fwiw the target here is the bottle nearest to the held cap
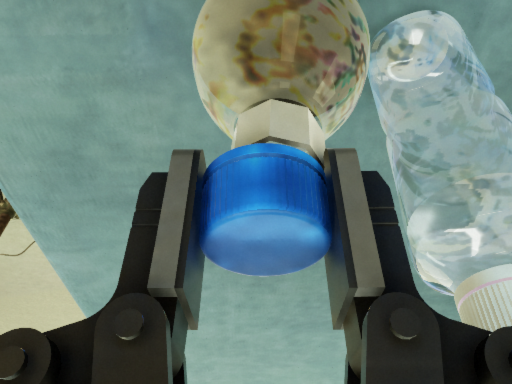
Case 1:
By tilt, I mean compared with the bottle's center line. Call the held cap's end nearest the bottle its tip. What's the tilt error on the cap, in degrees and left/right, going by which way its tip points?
4° left
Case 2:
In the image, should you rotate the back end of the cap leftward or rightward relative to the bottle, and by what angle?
Leftward, 4°
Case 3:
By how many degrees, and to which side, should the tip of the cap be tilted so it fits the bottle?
4° to the right
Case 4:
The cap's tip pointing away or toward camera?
toward
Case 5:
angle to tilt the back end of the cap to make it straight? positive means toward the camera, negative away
+5°
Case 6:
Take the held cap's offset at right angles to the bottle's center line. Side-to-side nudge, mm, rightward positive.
2.8 mm
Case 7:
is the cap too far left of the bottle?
yes
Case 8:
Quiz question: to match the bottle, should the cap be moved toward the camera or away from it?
Toward it
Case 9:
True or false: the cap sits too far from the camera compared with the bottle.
True
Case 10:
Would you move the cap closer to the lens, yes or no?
Yes
